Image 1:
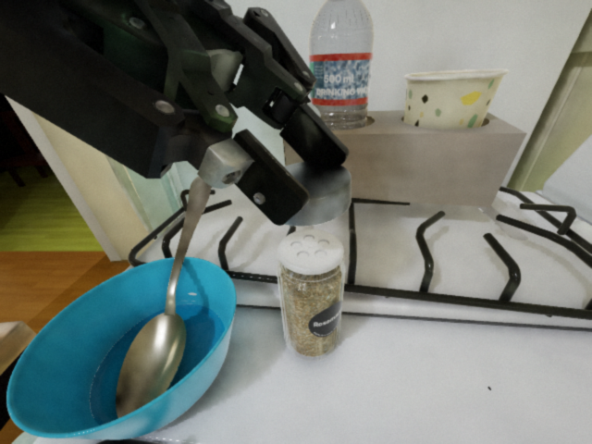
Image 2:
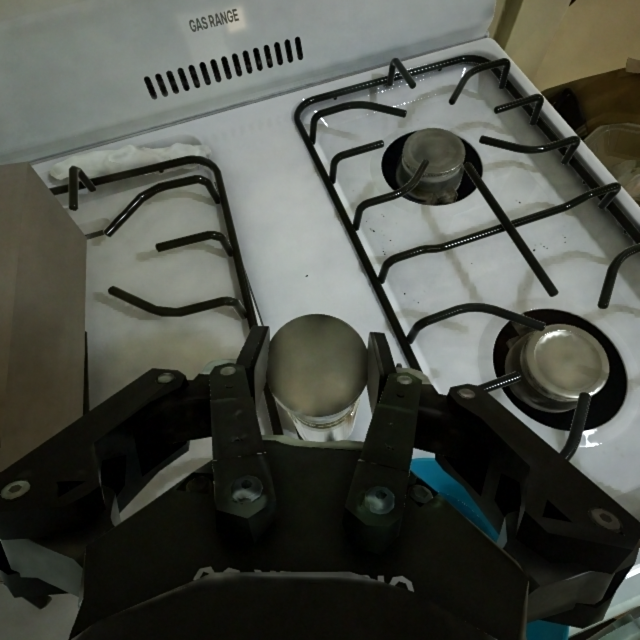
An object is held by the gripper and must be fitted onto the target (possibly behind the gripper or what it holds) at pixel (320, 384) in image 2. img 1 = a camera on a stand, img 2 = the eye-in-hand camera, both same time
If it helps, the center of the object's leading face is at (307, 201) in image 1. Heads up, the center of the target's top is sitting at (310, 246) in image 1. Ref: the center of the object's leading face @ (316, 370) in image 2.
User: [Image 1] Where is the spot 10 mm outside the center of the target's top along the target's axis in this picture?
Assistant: (310, 232)
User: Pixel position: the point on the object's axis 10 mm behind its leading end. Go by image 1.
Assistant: (305, 184)
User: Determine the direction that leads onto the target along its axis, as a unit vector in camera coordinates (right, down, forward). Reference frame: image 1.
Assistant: [0.04, 0.84, 0.54]
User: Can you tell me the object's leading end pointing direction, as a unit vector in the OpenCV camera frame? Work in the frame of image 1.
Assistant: [0.13, 0.81, 0.57]
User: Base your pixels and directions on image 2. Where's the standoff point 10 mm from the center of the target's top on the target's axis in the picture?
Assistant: (319, 379)
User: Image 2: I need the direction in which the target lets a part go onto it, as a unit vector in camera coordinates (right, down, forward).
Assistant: [0.04, 0.41, 0.91]
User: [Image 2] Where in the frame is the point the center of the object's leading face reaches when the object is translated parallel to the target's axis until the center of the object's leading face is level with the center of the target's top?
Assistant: (319, 387)
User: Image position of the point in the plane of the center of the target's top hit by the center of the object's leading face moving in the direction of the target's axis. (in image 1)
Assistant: (308, 245)
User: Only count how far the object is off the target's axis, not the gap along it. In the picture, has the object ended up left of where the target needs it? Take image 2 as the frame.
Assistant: Yes
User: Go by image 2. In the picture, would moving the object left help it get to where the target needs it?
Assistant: No
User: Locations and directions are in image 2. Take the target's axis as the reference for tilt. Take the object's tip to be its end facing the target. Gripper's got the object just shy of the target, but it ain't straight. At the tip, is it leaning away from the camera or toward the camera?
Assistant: Away
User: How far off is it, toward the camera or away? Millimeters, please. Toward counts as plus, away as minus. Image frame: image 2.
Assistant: +1.4 mm
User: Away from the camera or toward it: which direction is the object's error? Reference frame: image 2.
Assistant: Toward the camera.
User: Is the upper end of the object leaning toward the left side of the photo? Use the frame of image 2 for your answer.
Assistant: No
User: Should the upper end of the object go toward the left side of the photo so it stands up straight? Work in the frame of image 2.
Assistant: Yes
